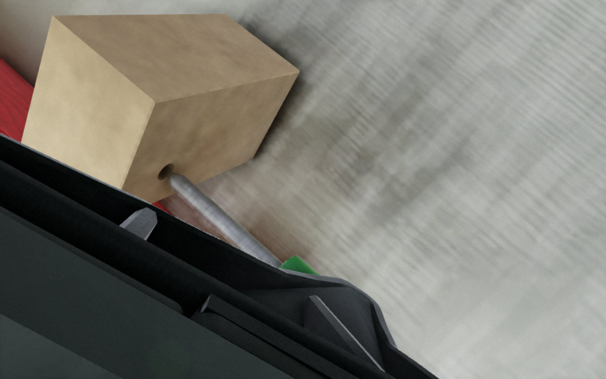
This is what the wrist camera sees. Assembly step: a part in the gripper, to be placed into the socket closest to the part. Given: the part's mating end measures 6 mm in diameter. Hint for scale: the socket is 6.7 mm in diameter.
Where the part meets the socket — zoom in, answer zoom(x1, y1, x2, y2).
zoom(140, 150, 240, 250)
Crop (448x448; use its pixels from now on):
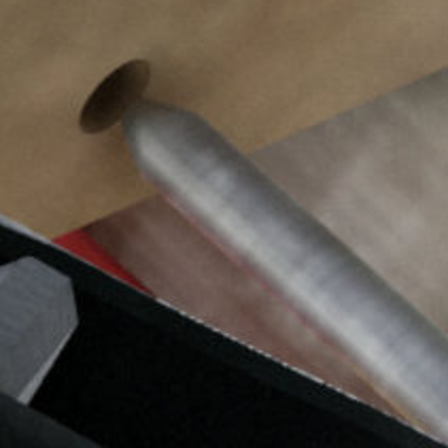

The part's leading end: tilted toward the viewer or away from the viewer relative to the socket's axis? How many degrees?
Away, 4 deg

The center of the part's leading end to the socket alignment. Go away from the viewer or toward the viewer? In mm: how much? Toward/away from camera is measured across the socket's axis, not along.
Toward, 3 mm

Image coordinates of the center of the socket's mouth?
(115, 96)

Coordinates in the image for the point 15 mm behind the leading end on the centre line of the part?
(278, 242)

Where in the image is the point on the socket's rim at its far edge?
(130, 109)

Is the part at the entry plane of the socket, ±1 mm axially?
Yes

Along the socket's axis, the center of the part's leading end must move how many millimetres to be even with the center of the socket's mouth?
0 mm

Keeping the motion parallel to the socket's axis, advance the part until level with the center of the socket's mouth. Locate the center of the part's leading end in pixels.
(130, 109)

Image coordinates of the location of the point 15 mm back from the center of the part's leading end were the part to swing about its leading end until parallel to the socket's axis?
(285, 244)

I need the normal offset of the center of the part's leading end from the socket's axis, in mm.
3 mm
